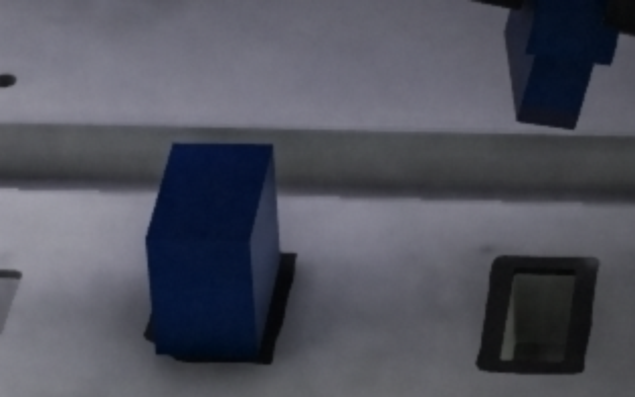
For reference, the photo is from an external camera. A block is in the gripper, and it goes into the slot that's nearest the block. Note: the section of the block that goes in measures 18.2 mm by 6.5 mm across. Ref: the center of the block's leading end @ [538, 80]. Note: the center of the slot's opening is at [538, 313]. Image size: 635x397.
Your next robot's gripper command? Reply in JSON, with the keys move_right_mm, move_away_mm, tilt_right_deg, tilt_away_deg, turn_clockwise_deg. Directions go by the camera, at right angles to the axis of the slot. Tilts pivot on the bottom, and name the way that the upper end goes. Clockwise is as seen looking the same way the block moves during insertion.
{"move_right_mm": -0.5, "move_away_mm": 0.2, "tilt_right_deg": -14, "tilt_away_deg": 2, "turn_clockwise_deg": 10}
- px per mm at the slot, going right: 8.7
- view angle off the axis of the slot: 56.3°
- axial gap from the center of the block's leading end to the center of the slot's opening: 31.2 mm
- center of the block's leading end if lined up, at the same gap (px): [534, 79]
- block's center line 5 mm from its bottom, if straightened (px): [538, 40]
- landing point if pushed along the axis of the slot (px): [542, 314]
